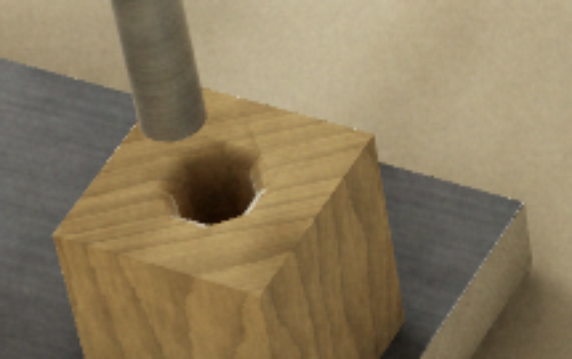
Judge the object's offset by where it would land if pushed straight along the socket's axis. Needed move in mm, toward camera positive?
1.5 mm
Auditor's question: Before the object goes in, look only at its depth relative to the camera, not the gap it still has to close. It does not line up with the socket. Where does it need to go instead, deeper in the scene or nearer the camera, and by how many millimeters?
Nearer the camera, 1.5 mm
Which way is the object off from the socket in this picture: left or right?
left
